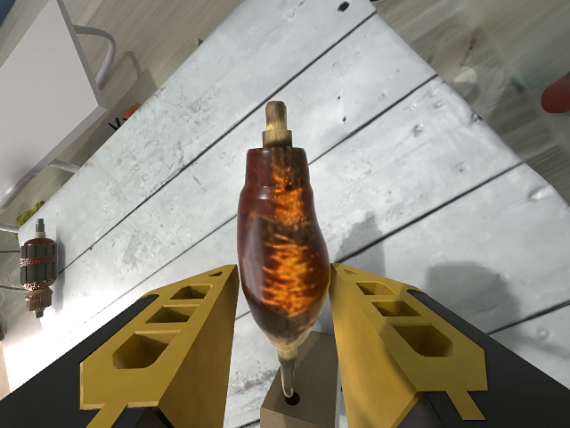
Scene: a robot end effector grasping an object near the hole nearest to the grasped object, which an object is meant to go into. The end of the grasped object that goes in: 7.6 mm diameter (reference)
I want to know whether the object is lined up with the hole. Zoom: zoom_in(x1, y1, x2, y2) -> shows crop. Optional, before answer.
zoom_in(230, 320, 330, 420)
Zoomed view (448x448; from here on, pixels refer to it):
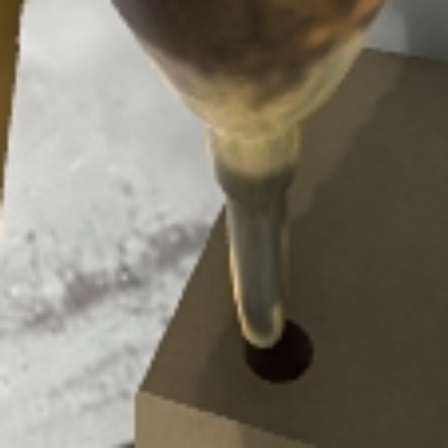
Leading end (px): x=263, y=325
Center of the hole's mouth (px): x=278, y=349
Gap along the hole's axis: 3.3 mm
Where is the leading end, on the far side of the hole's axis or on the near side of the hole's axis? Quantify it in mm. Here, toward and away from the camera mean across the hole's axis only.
0.3 mm to the near side
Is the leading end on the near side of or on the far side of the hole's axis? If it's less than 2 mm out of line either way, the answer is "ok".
ok
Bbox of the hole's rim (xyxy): [244, 318, 313, 383]
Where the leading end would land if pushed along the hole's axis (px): x=263, y=351
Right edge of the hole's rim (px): x=313, y=349
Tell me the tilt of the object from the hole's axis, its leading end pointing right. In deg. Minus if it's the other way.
+2
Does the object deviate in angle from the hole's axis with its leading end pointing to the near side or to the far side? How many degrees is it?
19° to the far side
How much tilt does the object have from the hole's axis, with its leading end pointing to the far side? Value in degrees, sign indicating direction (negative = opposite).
+19
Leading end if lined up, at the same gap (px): x=278, y=323
